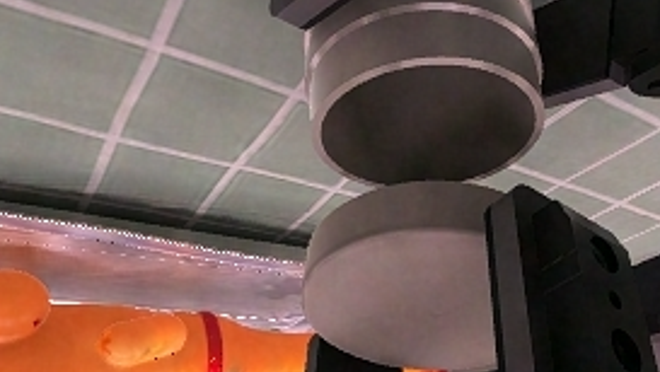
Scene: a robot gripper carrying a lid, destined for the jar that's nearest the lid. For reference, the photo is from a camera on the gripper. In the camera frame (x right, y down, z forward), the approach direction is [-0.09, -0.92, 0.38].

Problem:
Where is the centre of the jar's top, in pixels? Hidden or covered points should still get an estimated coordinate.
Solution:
(429, 136)
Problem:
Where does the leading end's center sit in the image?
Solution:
(435, 266)
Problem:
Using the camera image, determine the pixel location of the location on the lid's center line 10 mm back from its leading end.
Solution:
(435, 307)
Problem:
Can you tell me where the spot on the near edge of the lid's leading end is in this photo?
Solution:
(429, 179)
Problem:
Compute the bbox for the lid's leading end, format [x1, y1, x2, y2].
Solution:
[307, 179, 563, 328]
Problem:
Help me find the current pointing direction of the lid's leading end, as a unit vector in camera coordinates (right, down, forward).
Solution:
[0.01, -0.80, 0.59]
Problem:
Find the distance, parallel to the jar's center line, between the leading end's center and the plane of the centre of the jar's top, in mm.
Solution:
21.5 mm
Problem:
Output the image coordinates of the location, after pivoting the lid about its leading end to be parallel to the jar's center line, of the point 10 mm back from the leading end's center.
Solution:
(440, 312)
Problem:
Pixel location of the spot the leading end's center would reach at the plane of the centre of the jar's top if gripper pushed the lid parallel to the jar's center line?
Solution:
(426, 177)
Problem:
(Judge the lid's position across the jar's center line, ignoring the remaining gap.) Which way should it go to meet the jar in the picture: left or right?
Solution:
Right
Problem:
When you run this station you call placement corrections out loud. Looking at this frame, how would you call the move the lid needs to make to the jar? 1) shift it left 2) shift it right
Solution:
2
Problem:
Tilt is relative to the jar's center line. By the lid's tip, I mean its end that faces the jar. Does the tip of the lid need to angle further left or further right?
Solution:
Further left
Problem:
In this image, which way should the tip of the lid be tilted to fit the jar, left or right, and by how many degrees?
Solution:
Left, 5 degrees
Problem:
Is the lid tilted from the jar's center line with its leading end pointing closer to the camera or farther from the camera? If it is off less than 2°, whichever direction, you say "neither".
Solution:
Farther
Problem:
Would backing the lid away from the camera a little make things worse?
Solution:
Yes
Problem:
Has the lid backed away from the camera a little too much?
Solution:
Yes
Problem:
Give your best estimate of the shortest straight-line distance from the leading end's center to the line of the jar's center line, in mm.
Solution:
16.3 mm
